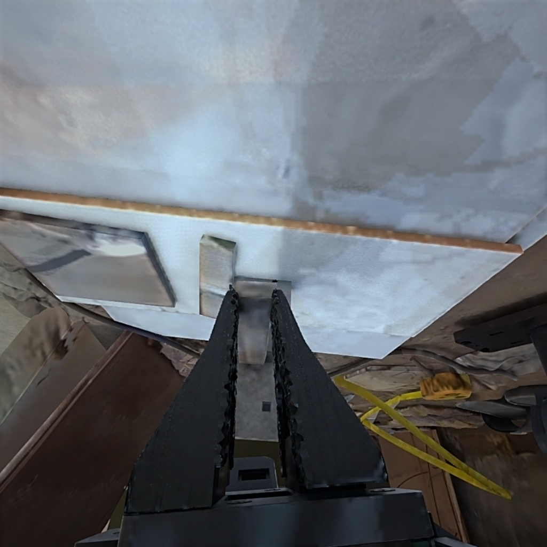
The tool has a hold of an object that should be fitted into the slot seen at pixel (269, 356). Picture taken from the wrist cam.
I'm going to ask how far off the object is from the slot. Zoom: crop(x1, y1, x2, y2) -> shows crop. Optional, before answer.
crop(200, 280, 320, 400)
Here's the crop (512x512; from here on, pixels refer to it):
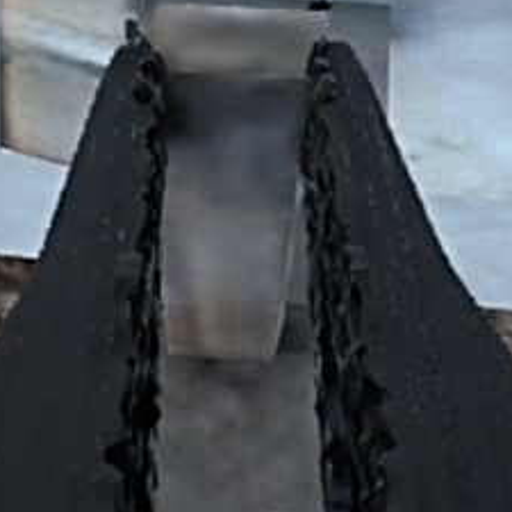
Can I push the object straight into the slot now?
No. Roll the object 3 degrees counterclockwise, as seen from its tail end. Shift the object 12 mm right and 3 mm farther from the camera. Then push it straight in.
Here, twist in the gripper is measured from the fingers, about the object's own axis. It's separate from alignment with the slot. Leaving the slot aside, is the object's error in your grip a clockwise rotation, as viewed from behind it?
Yes
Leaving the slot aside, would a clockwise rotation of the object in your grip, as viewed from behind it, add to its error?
Yes
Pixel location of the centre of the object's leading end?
(226, 337)
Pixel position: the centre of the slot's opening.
(297, 328)
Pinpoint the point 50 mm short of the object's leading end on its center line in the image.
(227, 234)
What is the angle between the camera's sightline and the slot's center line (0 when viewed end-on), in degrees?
17 degrees
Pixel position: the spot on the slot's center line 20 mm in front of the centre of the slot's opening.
(305, 290)
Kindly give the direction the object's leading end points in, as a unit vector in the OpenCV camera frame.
[-0.06, 0.53, 0.85]
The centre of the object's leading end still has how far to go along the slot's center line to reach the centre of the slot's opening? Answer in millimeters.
1 mm
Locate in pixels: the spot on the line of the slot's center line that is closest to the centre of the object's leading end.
(297, 326)
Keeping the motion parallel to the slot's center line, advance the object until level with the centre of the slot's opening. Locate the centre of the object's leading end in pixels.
(226, 338)
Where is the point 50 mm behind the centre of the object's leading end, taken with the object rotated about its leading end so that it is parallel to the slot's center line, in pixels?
(231, 231)
